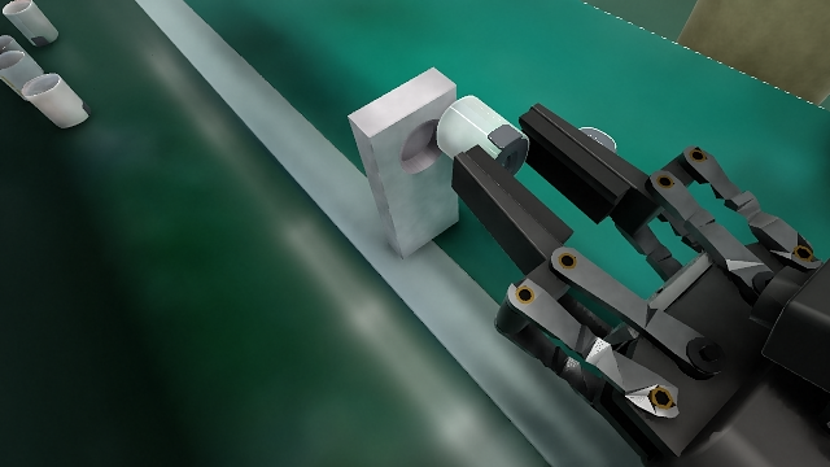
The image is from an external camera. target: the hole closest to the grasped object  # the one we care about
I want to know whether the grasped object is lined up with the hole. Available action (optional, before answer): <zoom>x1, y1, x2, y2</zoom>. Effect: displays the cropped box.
<zoom>340, 40, 550, 250</zoom>
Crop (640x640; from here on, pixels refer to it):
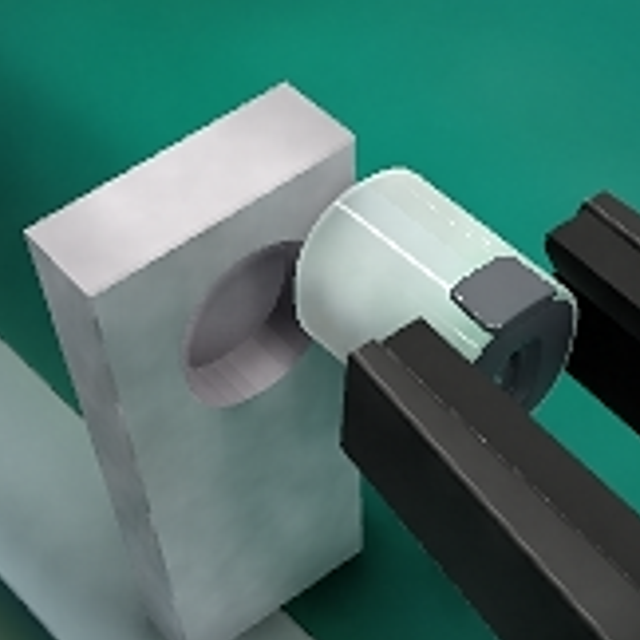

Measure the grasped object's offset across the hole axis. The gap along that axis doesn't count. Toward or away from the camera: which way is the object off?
Away from the camera

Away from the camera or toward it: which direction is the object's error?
Away from the camera.

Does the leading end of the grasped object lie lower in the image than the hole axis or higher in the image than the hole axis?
Higher

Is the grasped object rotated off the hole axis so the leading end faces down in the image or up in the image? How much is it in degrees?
1° down

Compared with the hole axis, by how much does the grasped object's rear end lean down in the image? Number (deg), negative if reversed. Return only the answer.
-1

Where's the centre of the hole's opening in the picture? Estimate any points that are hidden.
(256, 327)

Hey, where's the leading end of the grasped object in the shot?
(360, 255)

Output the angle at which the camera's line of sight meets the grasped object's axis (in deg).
56

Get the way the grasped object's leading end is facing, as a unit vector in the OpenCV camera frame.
[-0.60, -0.65, 0.47]

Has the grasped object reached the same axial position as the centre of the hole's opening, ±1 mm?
Yes

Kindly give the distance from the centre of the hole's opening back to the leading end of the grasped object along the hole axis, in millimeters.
0.3

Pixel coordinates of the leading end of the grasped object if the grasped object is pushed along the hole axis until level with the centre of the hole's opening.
(358, 254)
